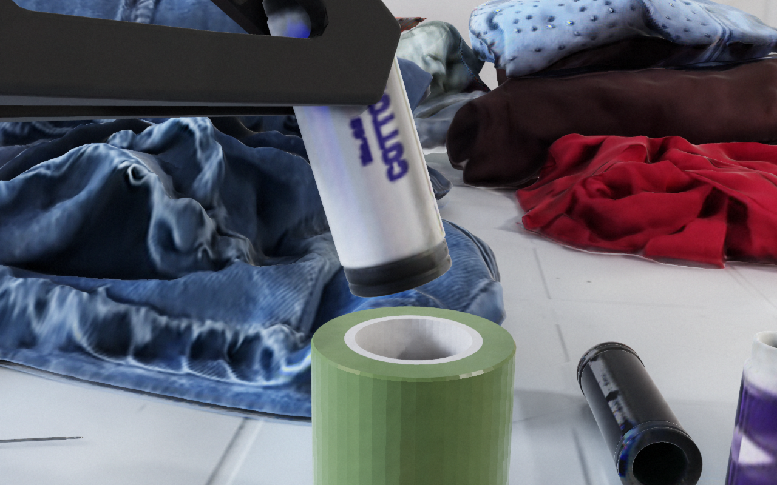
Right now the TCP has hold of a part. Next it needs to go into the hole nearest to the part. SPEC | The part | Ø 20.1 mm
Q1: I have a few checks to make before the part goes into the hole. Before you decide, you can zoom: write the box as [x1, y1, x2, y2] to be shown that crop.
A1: [260, 80, 660, 480]
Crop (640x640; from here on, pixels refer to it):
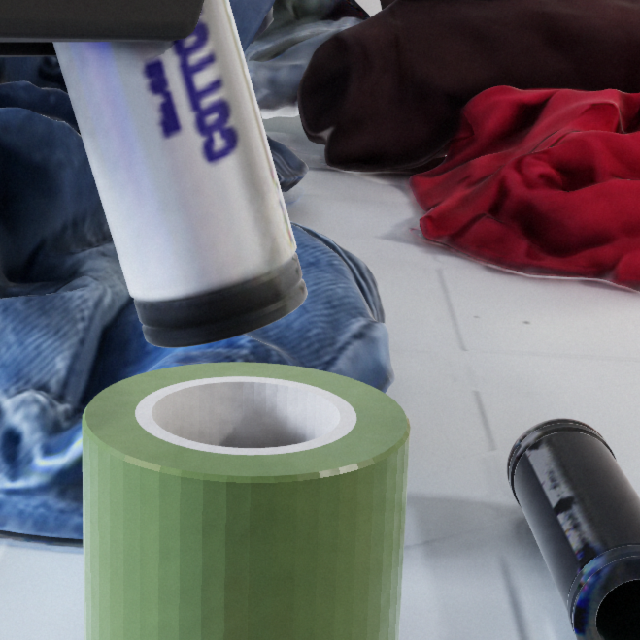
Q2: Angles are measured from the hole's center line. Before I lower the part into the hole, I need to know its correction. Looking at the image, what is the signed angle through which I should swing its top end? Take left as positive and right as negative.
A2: -17°
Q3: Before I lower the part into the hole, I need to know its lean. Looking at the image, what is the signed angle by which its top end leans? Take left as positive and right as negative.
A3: 17°
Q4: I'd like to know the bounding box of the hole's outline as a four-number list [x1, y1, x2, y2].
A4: [151, 381, 340, 448]
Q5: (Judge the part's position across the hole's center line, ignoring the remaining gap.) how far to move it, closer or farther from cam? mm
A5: farther, 3 mm
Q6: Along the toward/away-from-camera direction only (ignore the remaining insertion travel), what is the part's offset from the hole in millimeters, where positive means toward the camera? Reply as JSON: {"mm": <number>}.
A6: {"mm": 3}
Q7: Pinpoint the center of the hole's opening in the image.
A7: (245, 412)
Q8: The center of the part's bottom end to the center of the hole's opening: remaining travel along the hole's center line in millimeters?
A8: 13 mm
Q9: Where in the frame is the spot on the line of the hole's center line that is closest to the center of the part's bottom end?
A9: (247, 310)
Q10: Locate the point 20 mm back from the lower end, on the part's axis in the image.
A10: (179, 153)
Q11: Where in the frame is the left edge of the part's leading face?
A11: (145, 337)
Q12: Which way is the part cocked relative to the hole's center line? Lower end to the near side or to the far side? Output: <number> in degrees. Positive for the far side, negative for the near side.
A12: -1
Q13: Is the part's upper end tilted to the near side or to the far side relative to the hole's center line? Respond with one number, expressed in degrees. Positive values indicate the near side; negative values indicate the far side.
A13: -1
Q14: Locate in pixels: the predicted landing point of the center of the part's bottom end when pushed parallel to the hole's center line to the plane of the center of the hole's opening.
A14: (224, 420)
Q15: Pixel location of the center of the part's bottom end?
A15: (226, 316)
